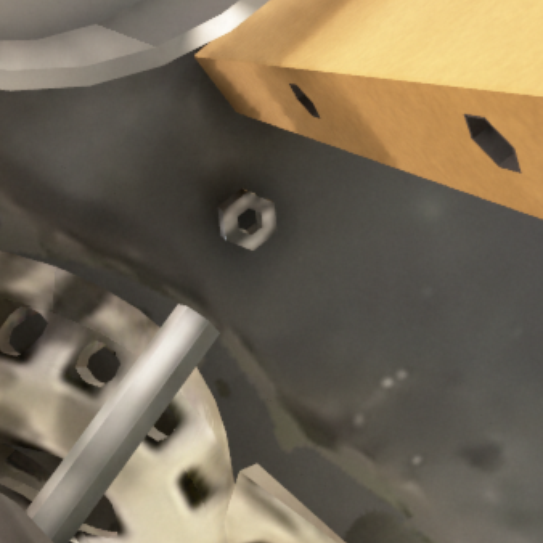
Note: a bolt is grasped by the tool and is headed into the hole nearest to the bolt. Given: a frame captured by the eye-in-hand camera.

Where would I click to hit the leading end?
[199, 318]
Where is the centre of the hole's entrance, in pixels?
[492, 143]
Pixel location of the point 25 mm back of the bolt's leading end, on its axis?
[54, 516]
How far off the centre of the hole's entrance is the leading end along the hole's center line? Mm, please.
33.6 mm
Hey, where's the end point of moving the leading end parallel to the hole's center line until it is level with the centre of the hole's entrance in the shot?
[455, 112]
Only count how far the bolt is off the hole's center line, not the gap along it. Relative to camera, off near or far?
Far
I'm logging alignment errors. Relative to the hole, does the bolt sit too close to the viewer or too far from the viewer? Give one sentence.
It sits too far from the viewer.
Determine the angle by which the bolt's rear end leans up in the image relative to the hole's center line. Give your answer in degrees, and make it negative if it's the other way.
-15.1
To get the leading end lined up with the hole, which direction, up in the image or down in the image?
down
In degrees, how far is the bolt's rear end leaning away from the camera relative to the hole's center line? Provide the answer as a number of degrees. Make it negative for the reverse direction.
-12.3
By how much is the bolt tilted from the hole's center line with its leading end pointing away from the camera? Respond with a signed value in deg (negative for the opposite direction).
12.3
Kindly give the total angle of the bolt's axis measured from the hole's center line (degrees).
19.4°
